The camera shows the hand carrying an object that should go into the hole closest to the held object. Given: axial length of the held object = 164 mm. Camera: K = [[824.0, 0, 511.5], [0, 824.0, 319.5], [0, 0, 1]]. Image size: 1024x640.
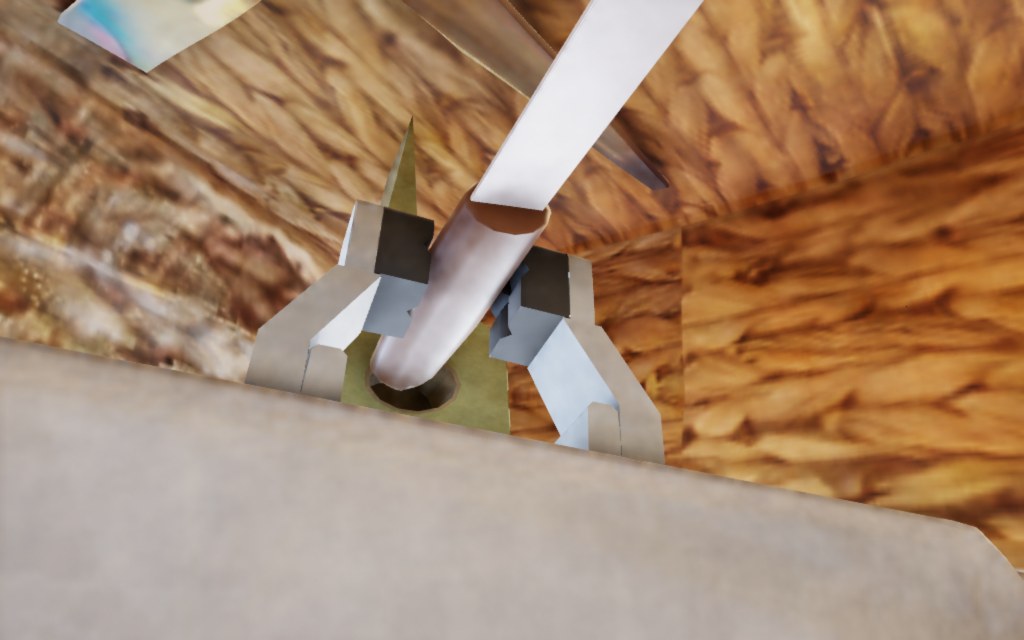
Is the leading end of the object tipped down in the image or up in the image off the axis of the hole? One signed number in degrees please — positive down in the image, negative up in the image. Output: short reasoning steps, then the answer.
Leading end at (400, 371)
50 mm back along its center line: (452, 293)
If it were straight, that would be at (458, 286)
The difference has a component of 7.6 px down in the image
At about 4.47 px/mm, that's 7.6 / 4.47 = 1.7 mm
Its tail end leans asin(1.7 / 50) = 2° that way, so its leading end points up in the image
=> -2
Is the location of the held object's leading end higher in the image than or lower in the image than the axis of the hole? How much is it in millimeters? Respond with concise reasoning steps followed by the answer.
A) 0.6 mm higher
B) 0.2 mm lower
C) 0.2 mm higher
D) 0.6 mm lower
Leading end at (400, 371), hole at (413, 381)
Gap along the axis ≈ 4.7 mm
Pushed straight in, it lands at (396, 377)
Its miss has a component of 2.3 px up in the image
Scale that way ≈ 3.65 px/mm
Offset = 2.3 / 3.65 = 0.6 mm
=> A
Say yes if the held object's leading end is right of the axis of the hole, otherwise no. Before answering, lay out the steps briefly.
Leading end at (400, 371), hole at (413, 381)
Gap along the axis ≈ 4.7 mm
Pushed straight in, it lands at (396, 377)
Its miss has a component of 18.0 px left
Scale that way ≈ 3.83 px/mm
Offset = 18.0 / 3.83 = 4.7 mm
=> No
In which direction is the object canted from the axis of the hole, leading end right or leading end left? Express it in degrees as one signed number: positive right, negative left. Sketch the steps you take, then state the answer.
Leading end at (400, 371)
50 mm back along its center line: (452, 293)
If it were straight, that would be at (458, 286)
The difference has a component of 5.6 px left
At about 4.87 px/mm, that's 5.6 / 4.87 = 1.1 mm
Its tail end leans asin(1.1 / 50) = 1° that way, so its leading end points right
=> 1
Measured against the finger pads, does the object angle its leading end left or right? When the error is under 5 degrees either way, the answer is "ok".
ok
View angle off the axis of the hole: 24 degrees
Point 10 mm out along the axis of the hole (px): (423, 368)
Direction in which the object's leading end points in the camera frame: [-0.32, 0.36, 0.87]
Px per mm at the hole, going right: 3.8
